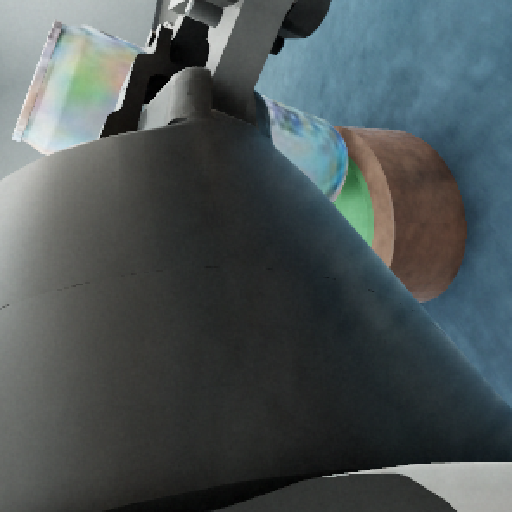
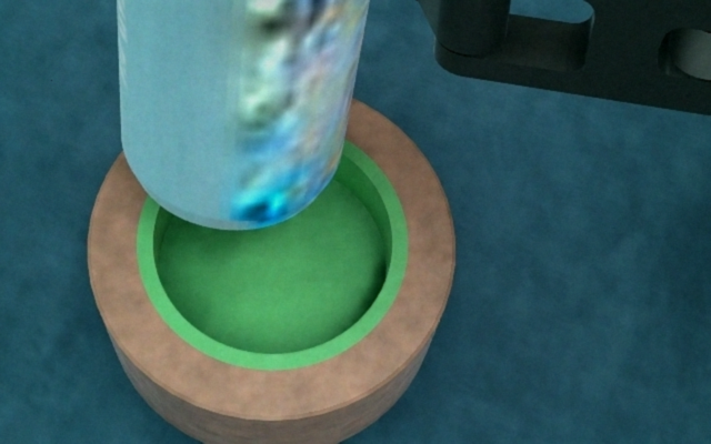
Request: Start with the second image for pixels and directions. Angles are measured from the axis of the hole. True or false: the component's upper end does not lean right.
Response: false
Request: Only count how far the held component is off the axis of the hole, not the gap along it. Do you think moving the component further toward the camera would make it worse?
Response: No
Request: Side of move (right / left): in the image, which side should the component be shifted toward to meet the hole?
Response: Right
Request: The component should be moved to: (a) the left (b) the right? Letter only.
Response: b
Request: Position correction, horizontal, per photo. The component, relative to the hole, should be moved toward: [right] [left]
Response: Right
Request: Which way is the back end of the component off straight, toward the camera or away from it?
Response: Away from the camera, by 15°.
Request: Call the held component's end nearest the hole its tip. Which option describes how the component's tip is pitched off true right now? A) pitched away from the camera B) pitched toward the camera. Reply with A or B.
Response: B
